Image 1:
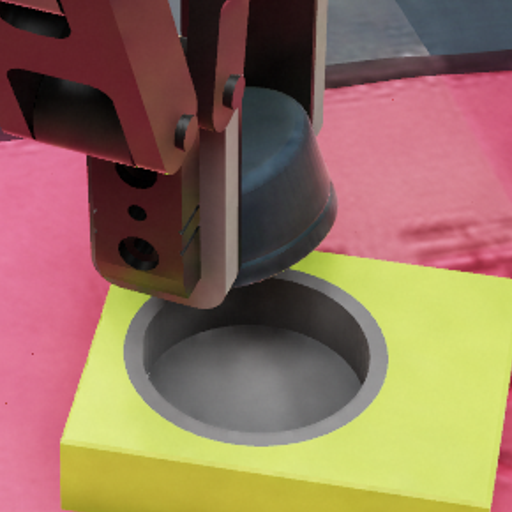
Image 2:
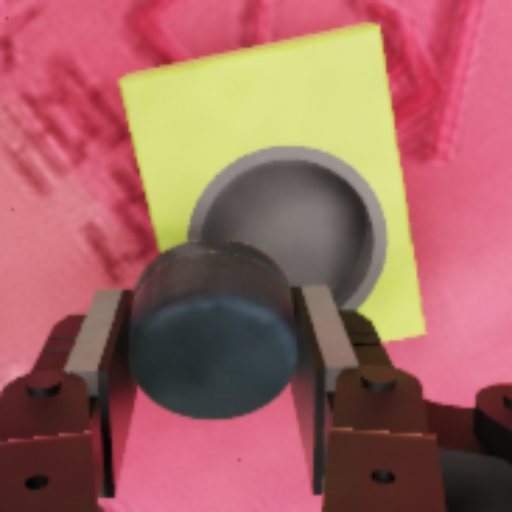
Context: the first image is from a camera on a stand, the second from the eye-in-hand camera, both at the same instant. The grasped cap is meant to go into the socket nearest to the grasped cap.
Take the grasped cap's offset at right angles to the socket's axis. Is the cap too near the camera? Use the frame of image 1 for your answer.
No
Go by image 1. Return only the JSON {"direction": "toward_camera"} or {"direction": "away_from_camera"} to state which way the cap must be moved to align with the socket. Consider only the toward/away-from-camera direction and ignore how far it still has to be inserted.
{"direction": "toward_camera"}
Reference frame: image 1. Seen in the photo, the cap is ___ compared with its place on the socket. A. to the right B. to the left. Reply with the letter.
B
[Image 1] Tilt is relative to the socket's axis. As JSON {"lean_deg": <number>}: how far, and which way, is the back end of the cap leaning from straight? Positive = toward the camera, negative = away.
{"lean_deg": -5.4}
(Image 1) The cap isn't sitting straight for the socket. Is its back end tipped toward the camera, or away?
Away
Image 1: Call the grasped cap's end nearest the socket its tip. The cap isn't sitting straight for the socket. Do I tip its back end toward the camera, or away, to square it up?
Toward
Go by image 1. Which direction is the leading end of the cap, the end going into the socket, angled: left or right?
right
